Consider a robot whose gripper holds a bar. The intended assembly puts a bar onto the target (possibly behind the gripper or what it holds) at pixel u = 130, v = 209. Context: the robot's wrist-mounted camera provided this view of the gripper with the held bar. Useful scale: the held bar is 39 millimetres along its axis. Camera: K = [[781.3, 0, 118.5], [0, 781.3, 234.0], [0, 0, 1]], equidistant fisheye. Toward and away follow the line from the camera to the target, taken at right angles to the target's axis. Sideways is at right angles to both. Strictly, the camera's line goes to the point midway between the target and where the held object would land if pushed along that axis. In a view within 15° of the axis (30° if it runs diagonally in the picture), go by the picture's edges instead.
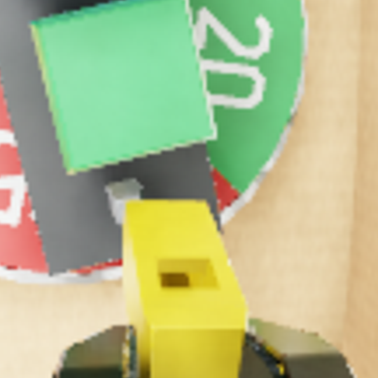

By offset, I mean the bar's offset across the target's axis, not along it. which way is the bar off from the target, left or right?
right
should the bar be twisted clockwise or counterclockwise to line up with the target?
counterclockwise
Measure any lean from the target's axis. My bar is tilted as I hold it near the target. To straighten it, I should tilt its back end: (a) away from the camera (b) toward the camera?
b
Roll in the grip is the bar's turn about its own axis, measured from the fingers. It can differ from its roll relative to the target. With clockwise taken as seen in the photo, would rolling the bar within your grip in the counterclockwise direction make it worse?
No
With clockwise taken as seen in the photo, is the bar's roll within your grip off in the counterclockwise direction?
No
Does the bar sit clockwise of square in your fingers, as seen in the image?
Yes
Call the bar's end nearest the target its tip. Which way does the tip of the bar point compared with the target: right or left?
Right
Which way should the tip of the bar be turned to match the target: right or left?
Left
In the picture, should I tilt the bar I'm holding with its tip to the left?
Yes
